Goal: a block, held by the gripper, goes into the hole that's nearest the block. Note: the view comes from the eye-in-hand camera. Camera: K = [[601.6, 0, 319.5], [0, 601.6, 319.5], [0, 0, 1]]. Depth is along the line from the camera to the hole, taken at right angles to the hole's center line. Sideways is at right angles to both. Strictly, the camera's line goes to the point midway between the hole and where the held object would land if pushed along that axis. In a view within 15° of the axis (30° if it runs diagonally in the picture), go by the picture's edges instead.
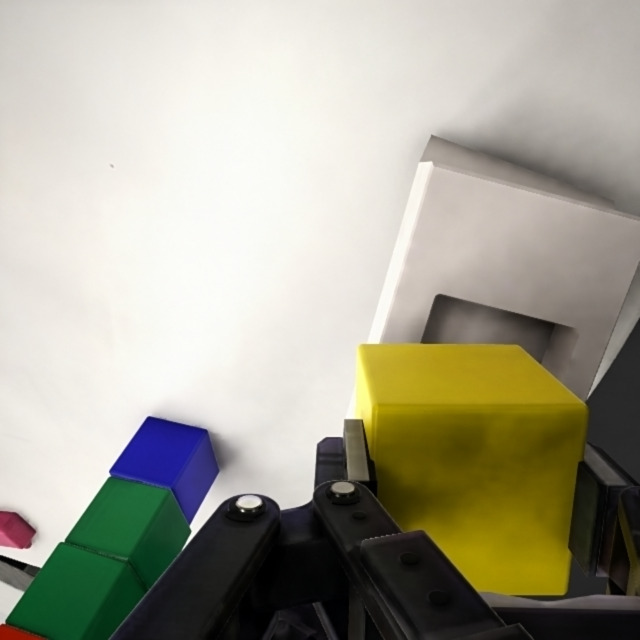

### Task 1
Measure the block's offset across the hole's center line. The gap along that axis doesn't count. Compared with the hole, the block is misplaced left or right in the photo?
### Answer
Left
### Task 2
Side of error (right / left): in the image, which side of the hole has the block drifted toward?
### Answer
Left
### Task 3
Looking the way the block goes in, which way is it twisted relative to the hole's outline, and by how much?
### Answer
Counterclockwise, 14°
